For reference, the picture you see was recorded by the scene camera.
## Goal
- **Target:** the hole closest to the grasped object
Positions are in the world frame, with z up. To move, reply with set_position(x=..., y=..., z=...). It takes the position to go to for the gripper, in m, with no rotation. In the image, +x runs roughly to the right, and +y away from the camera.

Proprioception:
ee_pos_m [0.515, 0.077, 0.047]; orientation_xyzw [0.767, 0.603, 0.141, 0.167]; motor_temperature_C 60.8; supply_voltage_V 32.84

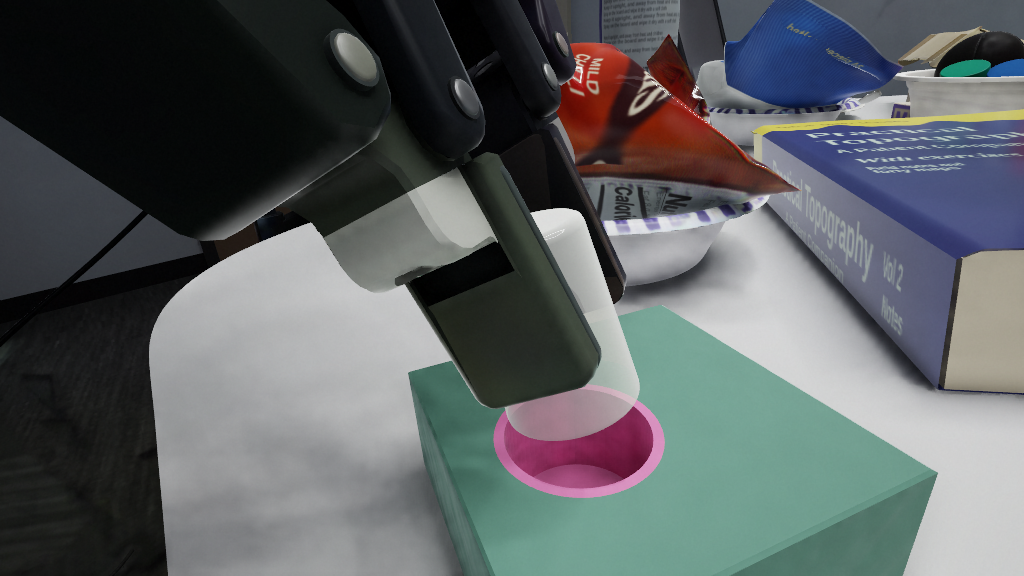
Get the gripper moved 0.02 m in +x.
set_position(x=0.535, y=0.077, z=0.047)
